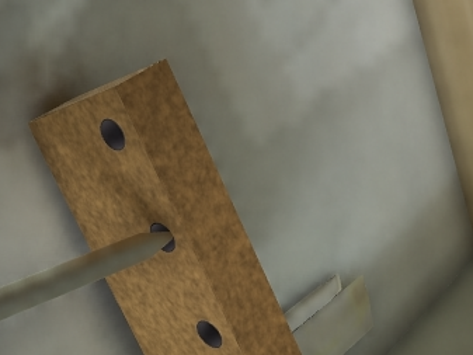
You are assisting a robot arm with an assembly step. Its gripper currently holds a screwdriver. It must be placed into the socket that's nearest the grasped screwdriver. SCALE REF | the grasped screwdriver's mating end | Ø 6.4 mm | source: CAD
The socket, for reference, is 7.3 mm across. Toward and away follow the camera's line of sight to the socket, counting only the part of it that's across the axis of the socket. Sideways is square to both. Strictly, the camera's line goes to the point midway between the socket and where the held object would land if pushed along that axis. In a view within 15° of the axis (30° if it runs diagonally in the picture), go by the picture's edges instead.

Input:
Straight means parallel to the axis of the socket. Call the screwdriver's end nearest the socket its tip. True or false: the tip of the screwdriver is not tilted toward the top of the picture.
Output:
True
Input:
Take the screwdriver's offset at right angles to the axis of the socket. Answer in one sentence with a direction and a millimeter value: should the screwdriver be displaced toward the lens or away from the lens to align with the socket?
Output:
It should be displaced 5 mm away from the lens.
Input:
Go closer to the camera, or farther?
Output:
Farther.
